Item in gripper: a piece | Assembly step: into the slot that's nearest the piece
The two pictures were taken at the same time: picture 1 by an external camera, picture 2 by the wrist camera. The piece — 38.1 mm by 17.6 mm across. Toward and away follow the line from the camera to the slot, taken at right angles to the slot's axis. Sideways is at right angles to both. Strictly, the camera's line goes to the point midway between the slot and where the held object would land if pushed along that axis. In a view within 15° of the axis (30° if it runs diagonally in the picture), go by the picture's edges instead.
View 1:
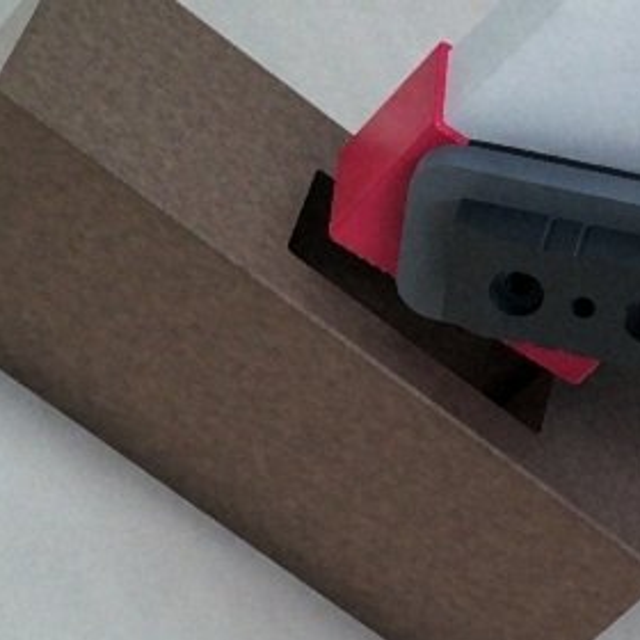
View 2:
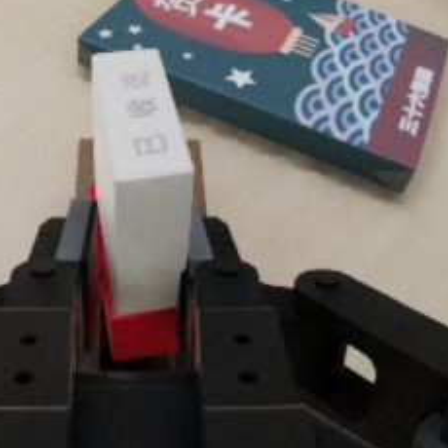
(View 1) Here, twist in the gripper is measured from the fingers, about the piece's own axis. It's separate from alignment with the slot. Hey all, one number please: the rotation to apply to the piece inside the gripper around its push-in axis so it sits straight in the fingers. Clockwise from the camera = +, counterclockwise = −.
9°
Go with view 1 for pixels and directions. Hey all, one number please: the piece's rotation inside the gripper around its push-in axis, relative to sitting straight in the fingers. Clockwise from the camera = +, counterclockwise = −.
-9°
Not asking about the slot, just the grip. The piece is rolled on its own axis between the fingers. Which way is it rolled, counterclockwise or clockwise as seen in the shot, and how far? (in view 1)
Counterclockwise, 9°
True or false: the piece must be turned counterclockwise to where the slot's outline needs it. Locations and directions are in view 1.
False
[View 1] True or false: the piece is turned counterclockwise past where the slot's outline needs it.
True
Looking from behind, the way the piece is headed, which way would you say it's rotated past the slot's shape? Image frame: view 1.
Counterclockwise.
